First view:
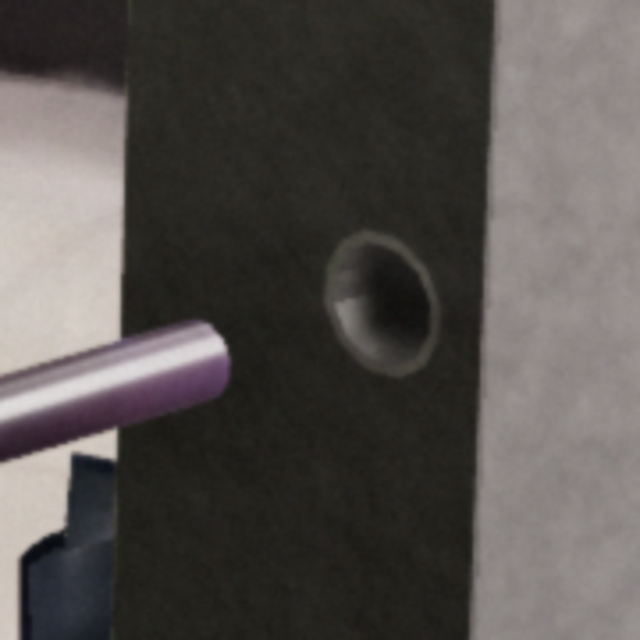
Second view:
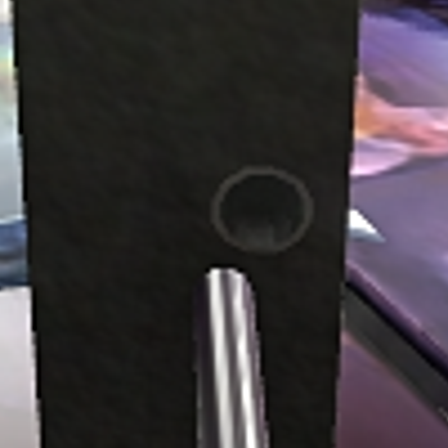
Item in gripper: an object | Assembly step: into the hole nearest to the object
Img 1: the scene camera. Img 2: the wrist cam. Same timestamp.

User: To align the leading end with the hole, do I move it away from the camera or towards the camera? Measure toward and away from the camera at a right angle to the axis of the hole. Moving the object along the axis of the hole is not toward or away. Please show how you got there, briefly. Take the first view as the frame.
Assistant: The first view: leading end at [200, 359], hole at [382, 304]
The second view: leading end at [222, 293], hole at [262, 210]
Let g be the gap along the axis, d the offset away from the first view's camera, and s the offset downward in the first view
s ≈ 0.0 mm
In the first view it looks 18.0 mm out along the axis: 0.69 g + 0.72 d = 18.0
In the second view it looks -7.1 mm across the axis (right is positive): -0.96 d + 0.27 s = -7.1
Solving: g = 18.4 mm, d = 7.4 mm
Final answer: Towards
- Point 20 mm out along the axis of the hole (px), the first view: [241, 347]
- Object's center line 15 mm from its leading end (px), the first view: [92, 394]
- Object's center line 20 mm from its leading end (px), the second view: [232, 375]
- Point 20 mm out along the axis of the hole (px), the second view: [273, 278]
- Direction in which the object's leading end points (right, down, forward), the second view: [-0.05, -0.52, 0.85]
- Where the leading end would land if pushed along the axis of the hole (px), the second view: [216, 231]
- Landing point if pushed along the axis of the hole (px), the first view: [328, 320]
